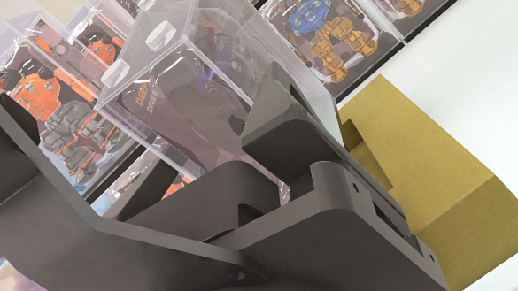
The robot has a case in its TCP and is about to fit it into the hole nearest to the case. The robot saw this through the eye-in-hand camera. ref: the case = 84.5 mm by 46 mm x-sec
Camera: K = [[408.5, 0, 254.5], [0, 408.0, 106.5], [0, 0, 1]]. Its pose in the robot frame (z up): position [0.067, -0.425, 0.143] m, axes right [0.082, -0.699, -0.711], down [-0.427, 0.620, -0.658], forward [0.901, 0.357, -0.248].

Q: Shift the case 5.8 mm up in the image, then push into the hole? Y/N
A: No. Tilt the case's tail end 15° farther from the camera, pivoting on its leading end. Roll it 12° counterclockwise, as seen from its tail end. Then make that move, and push it straight in.
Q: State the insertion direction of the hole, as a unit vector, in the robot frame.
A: [0.00, 0.00, -1.00]
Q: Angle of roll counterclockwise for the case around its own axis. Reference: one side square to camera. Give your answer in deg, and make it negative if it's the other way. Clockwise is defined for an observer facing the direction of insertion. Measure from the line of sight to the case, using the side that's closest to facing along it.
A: -27
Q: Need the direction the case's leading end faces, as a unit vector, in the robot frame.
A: [0.24, 0.11, -0.97]
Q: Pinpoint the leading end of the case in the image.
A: [312, 165]
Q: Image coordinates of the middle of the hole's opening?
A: [335, 173]
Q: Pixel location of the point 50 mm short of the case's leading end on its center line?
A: [255, 111]
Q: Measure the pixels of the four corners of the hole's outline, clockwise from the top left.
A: [297, 164], [349, 117], [393, 187], [316, 248]
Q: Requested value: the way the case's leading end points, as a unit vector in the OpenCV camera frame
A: [0.63, 0.60, 0.49]
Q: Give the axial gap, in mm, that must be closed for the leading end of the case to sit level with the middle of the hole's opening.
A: 13.7 mm
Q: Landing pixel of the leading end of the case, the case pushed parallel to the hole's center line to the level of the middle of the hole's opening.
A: [328, 180]
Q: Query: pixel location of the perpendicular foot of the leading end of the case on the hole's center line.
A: [319, 158]
